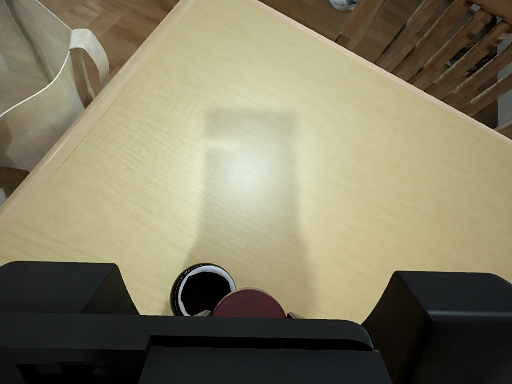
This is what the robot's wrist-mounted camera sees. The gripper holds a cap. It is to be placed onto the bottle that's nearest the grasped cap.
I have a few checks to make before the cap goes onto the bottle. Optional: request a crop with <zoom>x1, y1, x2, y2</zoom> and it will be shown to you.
<zoom>140, 164, 360, 384</zoom>
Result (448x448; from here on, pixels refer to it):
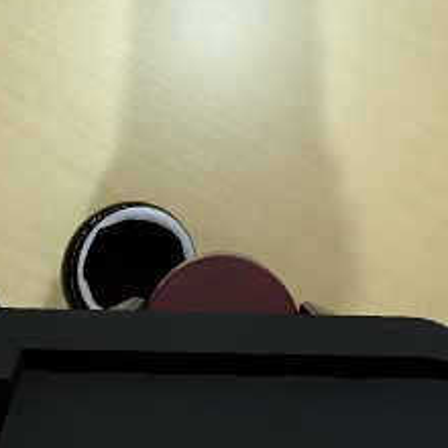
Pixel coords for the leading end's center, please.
[221, 333]
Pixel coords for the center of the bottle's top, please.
[138, 266]
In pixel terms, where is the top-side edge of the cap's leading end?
[222, 250]
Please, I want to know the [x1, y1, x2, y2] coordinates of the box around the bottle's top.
[77, 206, 195, 329]
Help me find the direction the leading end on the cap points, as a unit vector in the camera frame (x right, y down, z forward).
[-0.03, 0.25, 0.97]
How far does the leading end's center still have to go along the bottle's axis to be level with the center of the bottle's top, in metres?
Hard to tell from nearly end-on: probably 0.0180 to 0.0390 m. A side view would settle it.
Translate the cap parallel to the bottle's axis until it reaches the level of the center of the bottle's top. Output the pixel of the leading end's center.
[196, 327]
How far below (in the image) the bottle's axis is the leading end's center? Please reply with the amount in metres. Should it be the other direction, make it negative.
0.0175
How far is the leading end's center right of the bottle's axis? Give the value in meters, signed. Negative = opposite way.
0.0189
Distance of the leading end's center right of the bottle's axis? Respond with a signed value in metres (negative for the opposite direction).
0.0189
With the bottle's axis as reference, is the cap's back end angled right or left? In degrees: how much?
Unclear from this view: somewhere between 32.0 degrees left and 1.0 degrees right. A closer look or another angle would help.
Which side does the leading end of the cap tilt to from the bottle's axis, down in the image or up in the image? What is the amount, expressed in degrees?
Hard to tell from this view: somewhere between 29.0 degrees up and 3.0 degrees down. A closer look or another angle would help.
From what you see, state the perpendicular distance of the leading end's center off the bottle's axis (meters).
0.0257
